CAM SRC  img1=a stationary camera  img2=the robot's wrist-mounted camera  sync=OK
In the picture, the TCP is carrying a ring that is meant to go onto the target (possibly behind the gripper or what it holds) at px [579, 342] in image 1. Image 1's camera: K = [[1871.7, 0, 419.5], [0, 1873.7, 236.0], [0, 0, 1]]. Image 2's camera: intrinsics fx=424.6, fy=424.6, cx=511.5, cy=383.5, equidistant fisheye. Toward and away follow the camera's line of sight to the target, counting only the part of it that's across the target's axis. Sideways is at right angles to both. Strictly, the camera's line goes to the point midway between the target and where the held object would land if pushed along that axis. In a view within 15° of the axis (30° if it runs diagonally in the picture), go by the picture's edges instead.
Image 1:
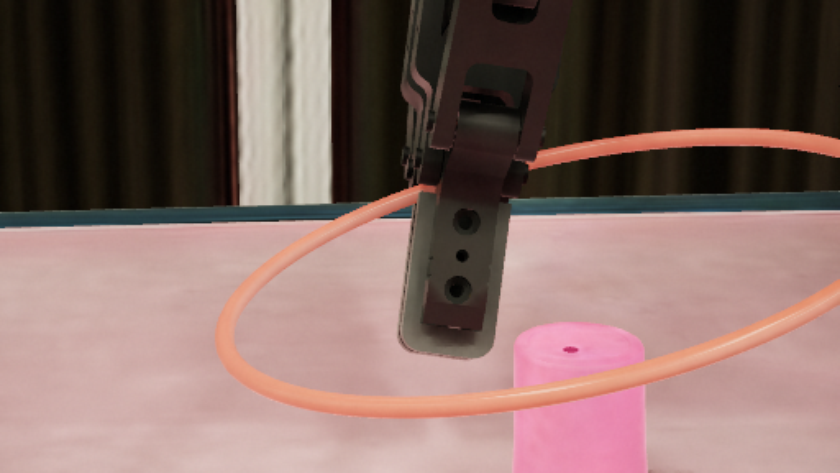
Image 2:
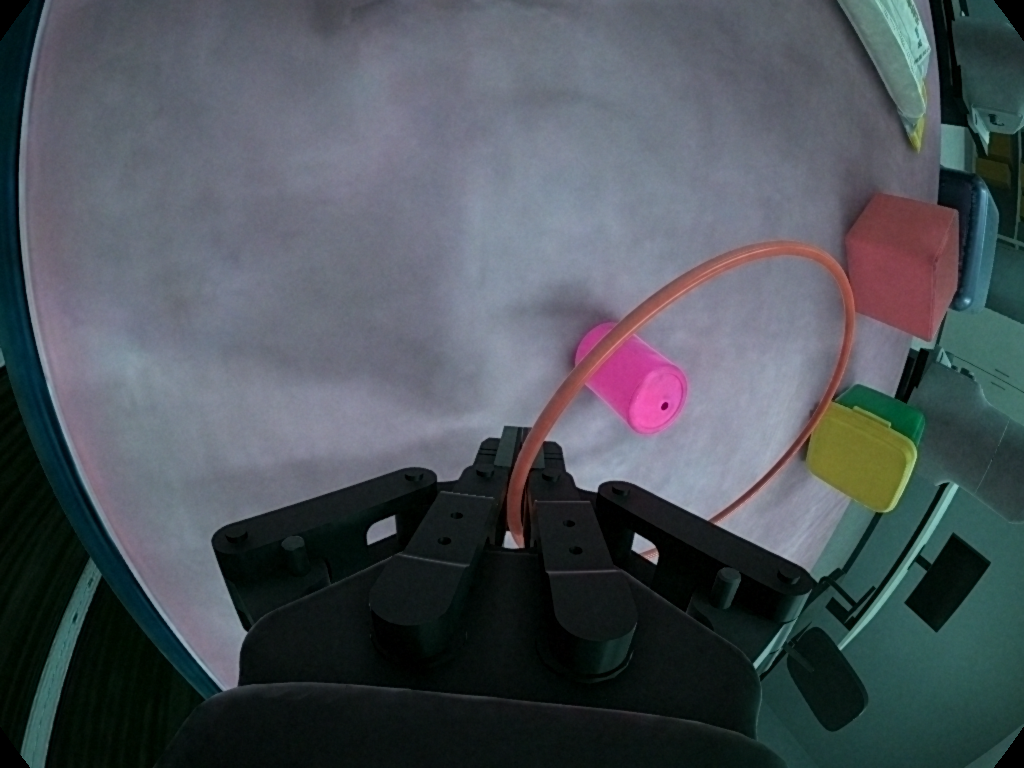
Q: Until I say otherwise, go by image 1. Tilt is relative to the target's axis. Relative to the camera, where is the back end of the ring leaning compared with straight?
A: Toward the camera

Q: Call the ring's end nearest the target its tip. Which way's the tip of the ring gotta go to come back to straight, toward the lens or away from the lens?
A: Toward

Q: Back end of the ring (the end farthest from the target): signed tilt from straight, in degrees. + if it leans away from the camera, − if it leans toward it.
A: -2°

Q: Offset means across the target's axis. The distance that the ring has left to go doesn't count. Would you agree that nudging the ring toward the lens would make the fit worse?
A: Yes

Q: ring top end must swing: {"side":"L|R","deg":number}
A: {"side":"R","deg":13}

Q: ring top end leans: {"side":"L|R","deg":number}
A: {"side":"L","deg":13}

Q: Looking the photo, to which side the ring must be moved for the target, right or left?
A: Right
